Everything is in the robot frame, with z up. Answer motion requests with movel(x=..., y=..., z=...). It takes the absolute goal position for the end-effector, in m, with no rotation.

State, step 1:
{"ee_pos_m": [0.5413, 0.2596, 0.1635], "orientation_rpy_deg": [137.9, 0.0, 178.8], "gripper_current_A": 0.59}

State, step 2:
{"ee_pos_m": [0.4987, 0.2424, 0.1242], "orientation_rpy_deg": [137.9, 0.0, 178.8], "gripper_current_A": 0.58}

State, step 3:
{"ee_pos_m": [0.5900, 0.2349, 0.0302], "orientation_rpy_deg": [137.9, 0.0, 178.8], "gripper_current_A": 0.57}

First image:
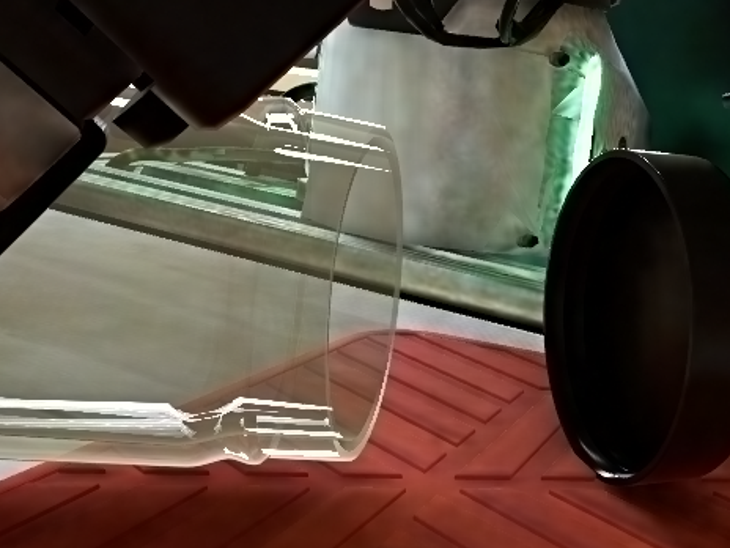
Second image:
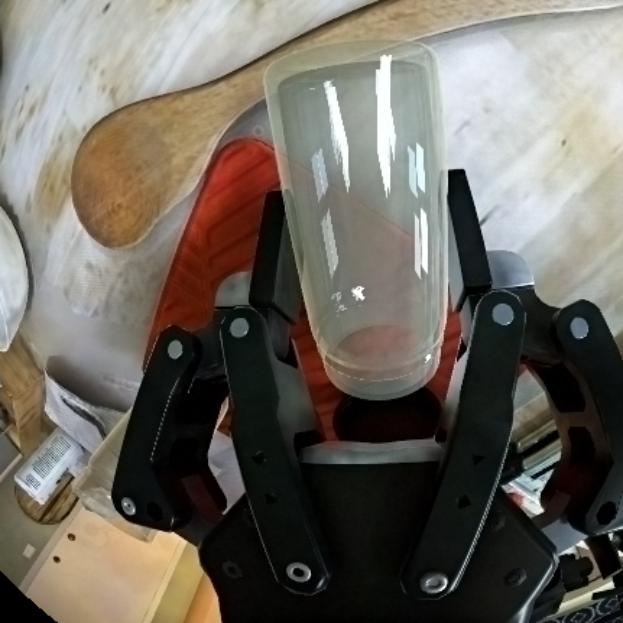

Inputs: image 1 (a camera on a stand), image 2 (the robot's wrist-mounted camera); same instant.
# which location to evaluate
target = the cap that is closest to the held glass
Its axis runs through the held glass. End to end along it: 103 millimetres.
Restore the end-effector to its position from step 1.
movel(x=0.5413, y=0.2596, z=0.1635)
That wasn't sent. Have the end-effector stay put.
movel(x=0.5900, y=0.2349, z=0.0302)
